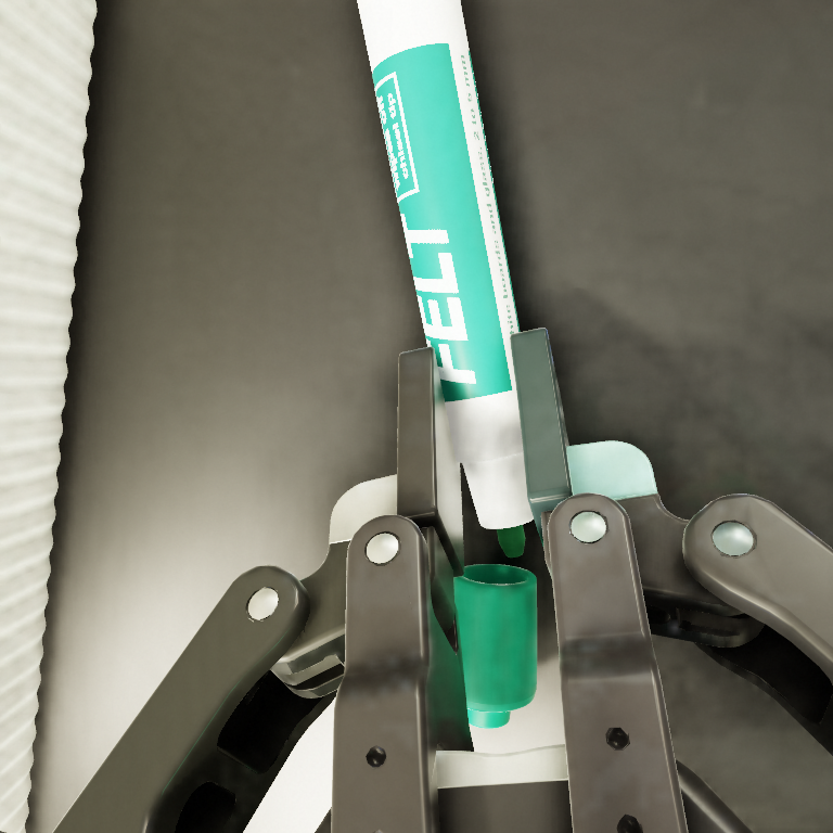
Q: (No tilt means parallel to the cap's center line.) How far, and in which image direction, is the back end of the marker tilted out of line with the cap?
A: 14° to the left

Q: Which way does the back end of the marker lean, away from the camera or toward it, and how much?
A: Toward the camera, 3 degrees.

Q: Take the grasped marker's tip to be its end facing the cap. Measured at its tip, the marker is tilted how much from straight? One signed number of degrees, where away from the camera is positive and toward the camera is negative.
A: +3°

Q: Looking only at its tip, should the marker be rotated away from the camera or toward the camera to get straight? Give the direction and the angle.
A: Toward the camera, 3°

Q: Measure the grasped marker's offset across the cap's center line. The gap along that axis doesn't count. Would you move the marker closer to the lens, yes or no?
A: Yes

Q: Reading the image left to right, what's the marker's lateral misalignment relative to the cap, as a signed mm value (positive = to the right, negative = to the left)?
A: +3.6 mm

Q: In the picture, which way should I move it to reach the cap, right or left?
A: left
